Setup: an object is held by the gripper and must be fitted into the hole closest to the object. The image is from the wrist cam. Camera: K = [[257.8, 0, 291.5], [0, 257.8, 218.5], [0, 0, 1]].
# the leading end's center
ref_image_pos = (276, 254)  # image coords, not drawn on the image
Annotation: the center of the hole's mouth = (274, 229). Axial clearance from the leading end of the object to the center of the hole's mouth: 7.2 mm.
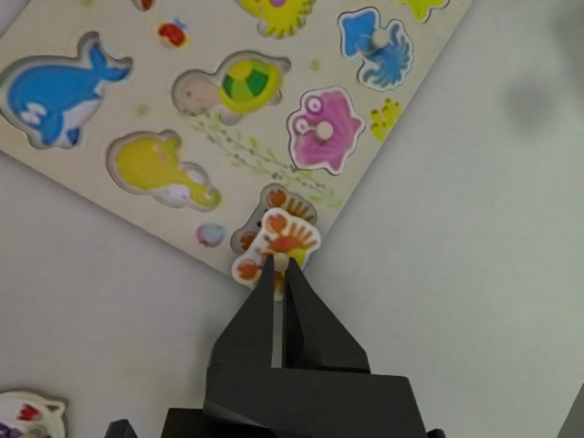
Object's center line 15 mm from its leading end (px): (279, 260)
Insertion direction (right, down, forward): [-0.20, -0.04, 0.98]
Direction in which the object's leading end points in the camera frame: [-0.16, -0.13, 0.98]
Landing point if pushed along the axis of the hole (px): (274, 252)
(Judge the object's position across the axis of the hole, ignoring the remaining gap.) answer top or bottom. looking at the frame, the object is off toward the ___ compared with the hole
bottom
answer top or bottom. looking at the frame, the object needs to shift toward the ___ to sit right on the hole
top
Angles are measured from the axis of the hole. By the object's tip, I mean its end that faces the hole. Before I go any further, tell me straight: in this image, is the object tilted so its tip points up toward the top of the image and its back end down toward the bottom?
Yes
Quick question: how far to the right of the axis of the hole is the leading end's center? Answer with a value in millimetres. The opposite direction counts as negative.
0.4
